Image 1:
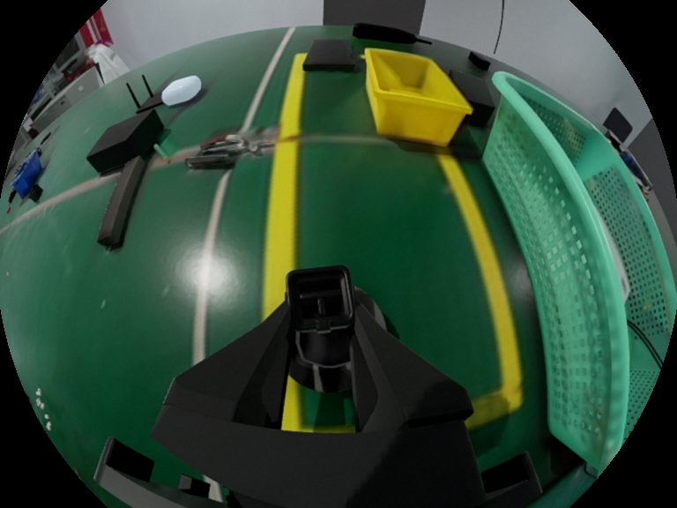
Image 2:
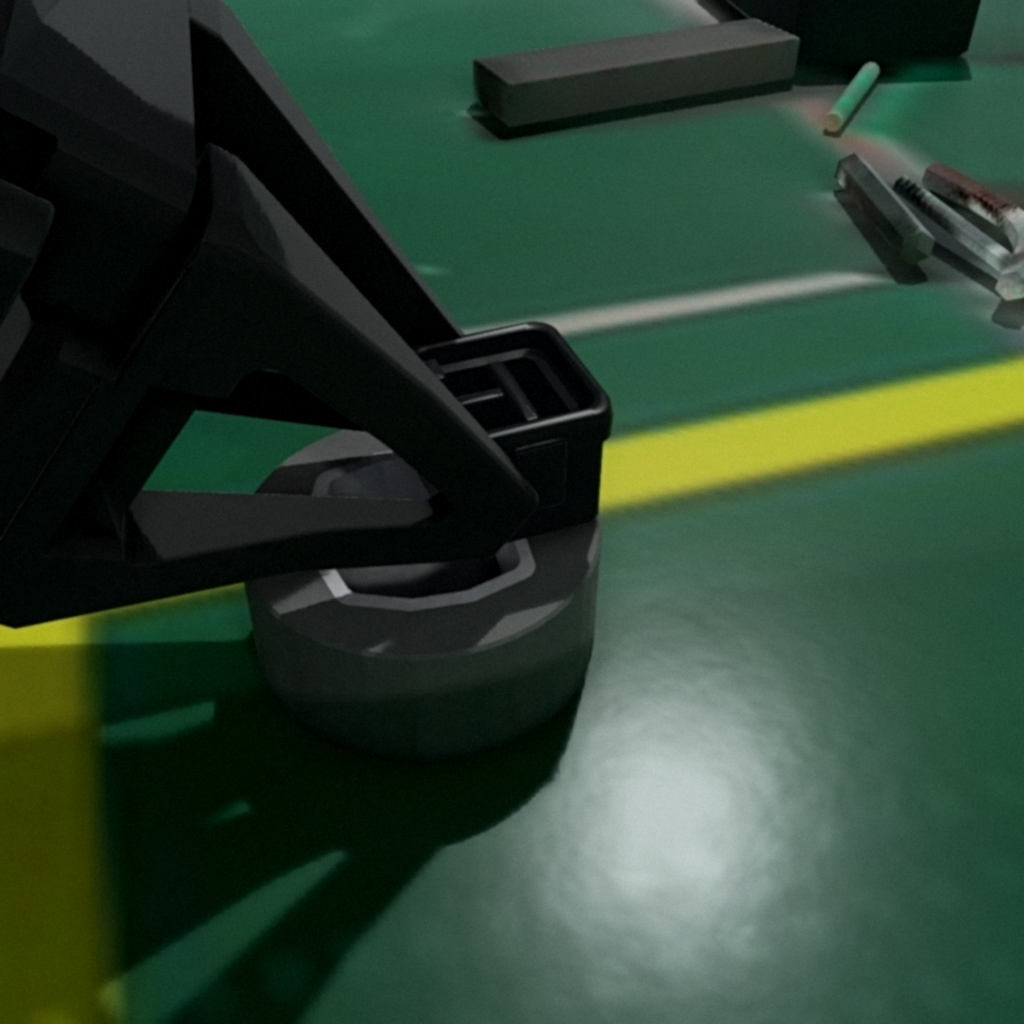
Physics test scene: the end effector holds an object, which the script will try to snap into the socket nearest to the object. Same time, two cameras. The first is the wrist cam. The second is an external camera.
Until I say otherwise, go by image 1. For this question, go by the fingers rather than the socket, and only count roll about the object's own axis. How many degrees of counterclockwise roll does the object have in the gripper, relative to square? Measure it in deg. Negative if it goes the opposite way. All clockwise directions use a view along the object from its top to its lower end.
9
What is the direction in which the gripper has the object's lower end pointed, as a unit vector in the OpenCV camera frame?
[-0.03, 0.40, 0.92]
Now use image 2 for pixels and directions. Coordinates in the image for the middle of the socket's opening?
x=421, y=522
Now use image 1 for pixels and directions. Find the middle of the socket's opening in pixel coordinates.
x=329, y=335
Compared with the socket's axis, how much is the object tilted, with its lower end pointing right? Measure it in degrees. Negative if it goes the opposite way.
1
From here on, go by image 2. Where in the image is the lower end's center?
x=503, y=490
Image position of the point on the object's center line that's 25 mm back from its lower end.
x=503, y=370
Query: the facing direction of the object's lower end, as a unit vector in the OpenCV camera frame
[-0.01, 0.76, 0.65]
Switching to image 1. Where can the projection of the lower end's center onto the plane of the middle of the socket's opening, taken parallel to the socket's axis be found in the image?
x=321, y=306
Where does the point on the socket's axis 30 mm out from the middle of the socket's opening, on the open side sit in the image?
x=330, y=330
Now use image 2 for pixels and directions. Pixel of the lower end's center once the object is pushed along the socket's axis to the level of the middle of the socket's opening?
x=503, y=492
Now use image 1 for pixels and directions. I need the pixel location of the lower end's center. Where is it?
x=321, y=306
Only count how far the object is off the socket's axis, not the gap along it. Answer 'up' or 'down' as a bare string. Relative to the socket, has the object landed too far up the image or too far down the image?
up
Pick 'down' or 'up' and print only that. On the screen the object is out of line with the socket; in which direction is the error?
up
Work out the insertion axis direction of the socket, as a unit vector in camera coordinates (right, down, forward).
[-0.05, 0.40, 0.91]
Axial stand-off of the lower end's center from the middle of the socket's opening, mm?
0.4 mm
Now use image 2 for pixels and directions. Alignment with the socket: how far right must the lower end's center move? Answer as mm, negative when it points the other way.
-14.3
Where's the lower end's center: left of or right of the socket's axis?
Right
